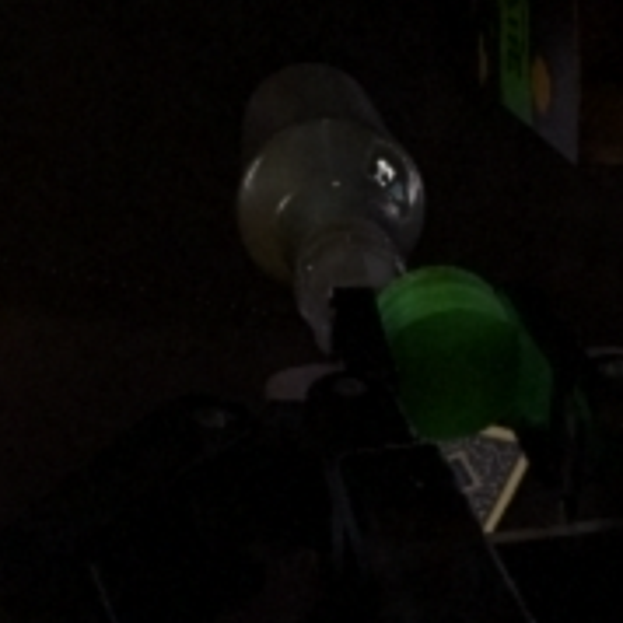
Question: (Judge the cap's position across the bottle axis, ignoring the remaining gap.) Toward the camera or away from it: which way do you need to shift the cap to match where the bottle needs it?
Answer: Away
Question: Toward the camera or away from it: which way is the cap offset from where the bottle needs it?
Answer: Toward
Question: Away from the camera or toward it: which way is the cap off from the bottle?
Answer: toward
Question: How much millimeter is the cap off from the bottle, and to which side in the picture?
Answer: 13 mm to the right
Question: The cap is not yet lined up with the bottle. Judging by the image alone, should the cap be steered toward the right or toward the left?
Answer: Toward the left
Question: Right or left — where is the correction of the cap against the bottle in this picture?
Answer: Left
